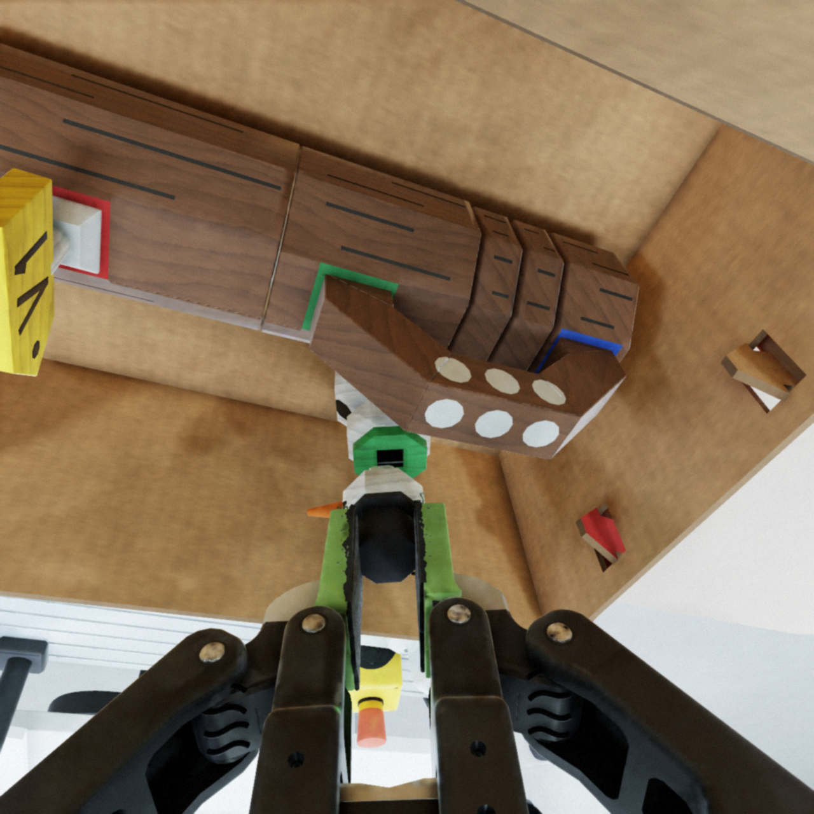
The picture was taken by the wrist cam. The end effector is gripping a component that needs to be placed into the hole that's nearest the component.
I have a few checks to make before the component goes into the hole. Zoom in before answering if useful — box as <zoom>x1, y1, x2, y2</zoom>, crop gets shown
<zoom>300, 410, 460, 570</zoom>
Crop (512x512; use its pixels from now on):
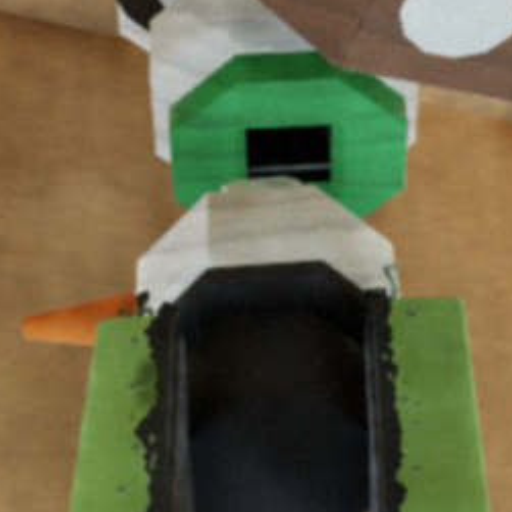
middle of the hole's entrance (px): (289, 164)
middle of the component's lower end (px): (262, 199)
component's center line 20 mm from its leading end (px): (269, 313)
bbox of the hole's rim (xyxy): [239, 128, 338, 199]
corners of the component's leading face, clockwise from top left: (228, 174), (292, 169), (296, 224), (232, 229)
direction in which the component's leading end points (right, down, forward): [-0.07, -0.44, 0.90]
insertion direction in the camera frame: [-0.07, -0.66, 0.74]
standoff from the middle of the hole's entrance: 5 mm
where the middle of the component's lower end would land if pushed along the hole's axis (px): (260, 161)
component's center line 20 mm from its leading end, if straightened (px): (271, 355)
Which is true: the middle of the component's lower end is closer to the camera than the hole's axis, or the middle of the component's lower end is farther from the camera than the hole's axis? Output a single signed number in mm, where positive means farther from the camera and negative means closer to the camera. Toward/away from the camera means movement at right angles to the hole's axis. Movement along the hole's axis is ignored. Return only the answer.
-1
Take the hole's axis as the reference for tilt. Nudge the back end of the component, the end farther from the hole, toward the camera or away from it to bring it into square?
Away from it
